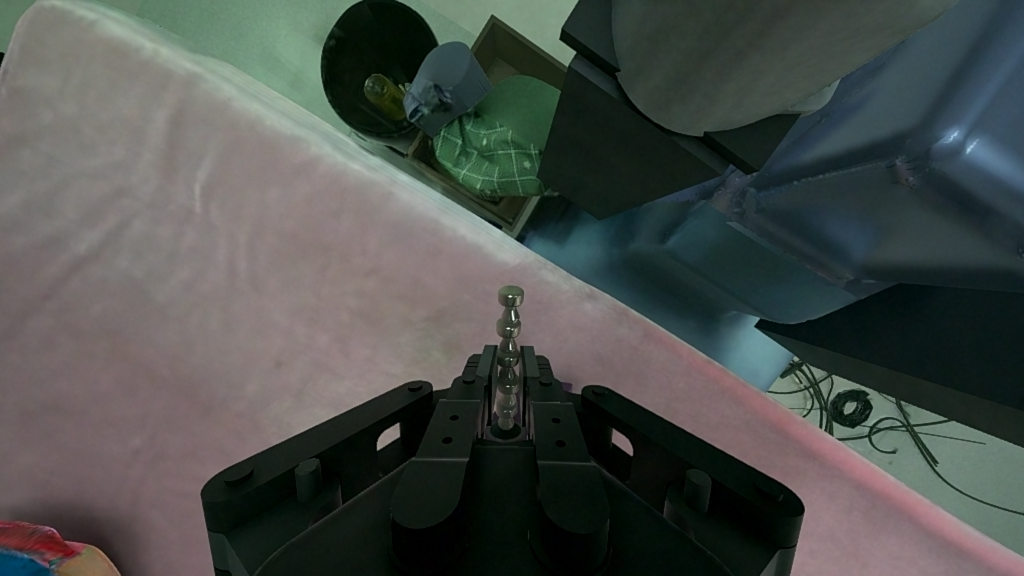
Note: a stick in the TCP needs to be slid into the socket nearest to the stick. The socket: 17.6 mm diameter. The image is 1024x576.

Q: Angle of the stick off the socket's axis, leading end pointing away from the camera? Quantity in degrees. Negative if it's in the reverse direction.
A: 17

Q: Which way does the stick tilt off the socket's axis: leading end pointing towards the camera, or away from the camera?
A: Away

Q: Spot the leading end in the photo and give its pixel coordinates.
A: (506, 424)

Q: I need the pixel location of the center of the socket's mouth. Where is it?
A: (505, 430)

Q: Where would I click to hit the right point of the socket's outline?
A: (521, 430)

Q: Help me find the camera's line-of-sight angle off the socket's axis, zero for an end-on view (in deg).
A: 58

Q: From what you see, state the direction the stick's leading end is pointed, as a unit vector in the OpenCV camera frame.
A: [-0.02, 0.92, 0.40]

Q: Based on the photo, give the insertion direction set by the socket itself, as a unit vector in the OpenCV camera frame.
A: [-0.02, 0.99, 0.12]

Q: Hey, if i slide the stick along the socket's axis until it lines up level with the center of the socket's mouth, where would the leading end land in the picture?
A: (506, 430)

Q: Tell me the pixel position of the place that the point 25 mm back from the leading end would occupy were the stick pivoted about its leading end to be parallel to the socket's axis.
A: (506, 381)
